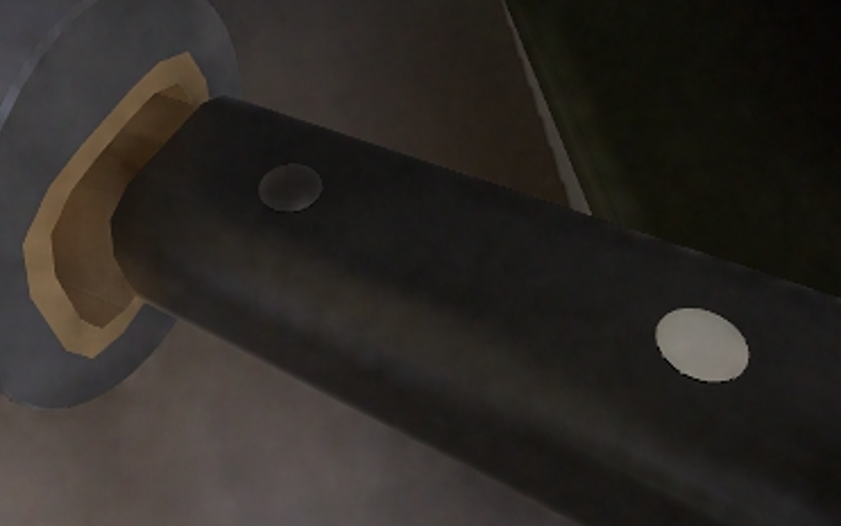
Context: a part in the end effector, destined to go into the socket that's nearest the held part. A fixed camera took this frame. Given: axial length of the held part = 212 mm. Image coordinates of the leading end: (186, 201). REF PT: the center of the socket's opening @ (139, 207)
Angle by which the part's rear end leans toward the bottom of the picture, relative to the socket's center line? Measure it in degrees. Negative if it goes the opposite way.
2

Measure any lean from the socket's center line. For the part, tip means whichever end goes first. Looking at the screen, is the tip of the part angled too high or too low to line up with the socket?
Too high

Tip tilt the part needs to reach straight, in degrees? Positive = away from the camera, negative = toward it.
-9°

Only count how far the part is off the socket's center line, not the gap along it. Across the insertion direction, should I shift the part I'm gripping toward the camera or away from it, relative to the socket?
I should shift it toward the camera.

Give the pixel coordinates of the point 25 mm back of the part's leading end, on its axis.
(357, 270)

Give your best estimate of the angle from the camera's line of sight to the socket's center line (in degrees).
60

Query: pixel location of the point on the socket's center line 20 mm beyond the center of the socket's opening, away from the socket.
(284, 259)

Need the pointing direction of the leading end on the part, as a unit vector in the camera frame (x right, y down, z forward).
[-0.84, -0.36, 0.40]

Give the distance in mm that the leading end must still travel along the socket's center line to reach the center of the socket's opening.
3.8 mm

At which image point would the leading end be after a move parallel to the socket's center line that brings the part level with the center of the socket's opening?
(160, 191)

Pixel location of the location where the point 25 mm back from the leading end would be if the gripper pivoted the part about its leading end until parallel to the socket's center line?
(369, 265)
